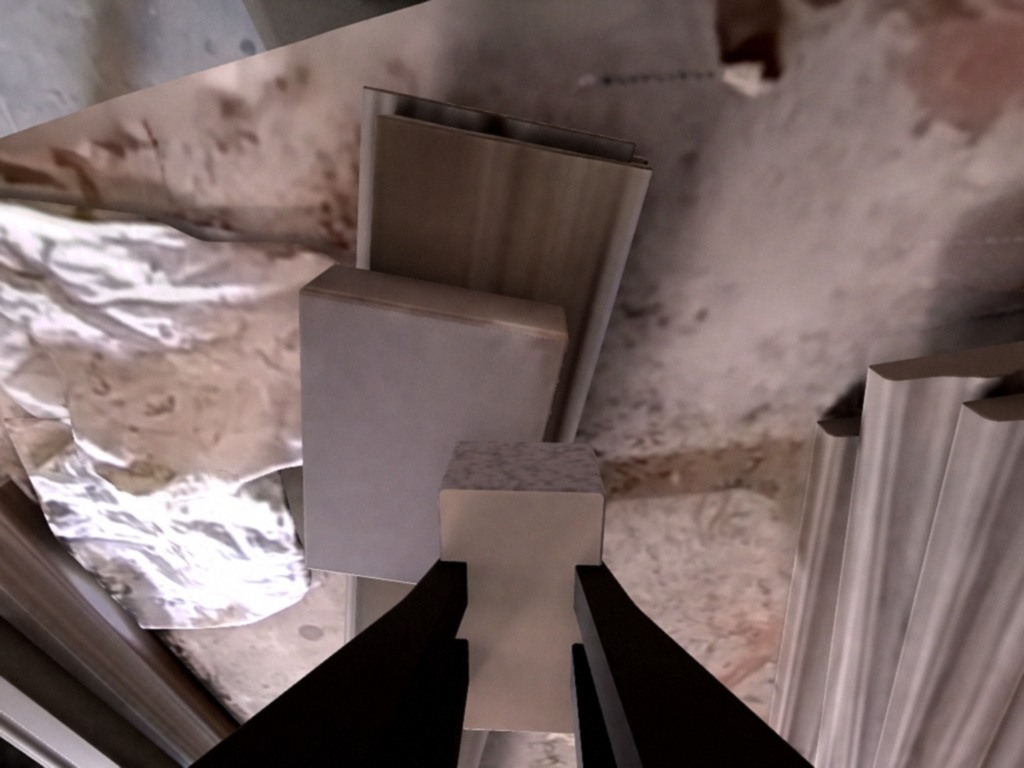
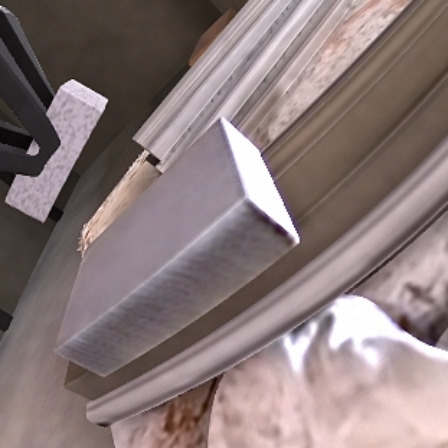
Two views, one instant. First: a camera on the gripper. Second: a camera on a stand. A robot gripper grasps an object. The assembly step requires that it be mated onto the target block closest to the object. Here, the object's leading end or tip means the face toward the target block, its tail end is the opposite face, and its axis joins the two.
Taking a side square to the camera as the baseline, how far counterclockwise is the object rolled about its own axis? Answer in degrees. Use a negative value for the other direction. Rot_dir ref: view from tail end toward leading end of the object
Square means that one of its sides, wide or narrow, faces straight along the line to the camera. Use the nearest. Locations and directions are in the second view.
-19
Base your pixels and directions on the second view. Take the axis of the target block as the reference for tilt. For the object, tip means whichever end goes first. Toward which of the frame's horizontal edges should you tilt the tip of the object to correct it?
Toward the bottom edge
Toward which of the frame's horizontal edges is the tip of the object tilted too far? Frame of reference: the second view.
Toward the top edge
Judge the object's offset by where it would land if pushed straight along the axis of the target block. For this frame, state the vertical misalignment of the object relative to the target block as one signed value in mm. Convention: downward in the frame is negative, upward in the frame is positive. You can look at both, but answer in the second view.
+8 mm
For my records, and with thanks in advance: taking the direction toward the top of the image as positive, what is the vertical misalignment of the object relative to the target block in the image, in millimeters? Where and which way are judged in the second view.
+8 mm
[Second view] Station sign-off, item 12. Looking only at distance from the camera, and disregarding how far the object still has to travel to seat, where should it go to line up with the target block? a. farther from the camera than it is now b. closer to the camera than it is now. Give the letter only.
b
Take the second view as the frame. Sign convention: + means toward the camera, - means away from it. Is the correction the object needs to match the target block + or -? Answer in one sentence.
The correction is +.
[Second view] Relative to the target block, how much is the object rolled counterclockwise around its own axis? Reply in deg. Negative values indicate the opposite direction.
11
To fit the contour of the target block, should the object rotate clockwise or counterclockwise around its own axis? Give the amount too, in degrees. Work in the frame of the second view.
clockwise, 11 degrees
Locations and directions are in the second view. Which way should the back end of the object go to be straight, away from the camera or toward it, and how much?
Toward the camera, 4 degrees.
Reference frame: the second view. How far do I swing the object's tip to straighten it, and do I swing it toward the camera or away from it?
4°, away from the camera
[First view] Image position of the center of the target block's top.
x=416, y=471
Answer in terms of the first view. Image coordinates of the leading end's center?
x=522, y=556
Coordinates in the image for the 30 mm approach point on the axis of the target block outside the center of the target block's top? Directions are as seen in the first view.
x=391, y=549
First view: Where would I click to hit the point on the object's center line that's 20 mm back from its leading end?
x=519, y=621
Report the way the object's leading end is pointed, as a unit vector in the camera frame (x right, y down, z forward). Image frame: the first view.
[0.04, -0.30, 0.95]
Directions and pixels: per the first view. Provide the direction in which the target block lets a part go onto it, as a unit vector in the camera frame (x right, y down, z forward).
[0.04, -0.48, 0.88]
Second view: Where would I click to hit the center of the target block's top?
x=137, y=231
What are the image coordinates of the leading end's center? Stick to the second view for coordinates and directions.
x=76, y=159
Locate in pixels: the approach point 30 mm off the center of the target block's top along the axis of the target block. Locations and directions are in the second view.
x=76, y=185
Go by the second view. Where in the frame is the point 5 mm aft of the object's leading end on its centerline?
x=66, y=154
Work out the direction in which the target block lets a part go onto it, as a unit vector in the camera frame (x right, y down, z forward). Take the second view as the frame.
[0.73, 0.63, 0.27]
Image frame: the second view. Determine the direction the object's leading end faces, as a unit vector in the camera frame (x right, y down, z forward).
[0.84, 0.48, 0.25]
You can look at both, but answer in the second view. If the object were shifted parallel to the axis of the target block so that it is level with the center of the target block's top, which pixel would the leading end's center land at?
x=132, y=203
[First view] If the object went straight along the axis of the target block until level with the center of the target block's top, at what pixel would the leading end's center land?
x=524, y=466
